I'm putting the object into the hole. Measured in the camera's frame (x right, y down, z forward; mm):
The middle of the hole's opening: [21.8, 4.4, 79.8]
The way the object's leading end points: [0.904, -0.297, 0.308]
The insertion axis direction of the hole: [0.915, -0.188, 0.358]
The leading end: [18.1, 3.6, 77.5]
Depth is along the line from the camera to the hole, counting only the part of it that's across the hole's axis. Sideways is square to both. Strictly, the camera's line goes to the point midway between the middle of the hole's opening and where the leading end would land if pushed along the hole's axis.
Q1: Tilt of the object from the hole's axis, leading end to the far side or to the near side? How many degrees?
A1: 3.7° to the near side
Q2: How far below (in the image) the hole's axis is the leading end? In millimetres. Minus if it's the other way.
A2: -1.5
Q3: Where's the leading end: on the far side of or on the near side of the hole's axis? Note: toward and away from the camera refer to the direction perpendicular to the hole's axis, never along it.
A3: near side
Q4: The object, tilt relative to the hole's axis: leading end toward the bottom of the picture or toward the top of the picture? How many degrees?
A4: 5.9° up
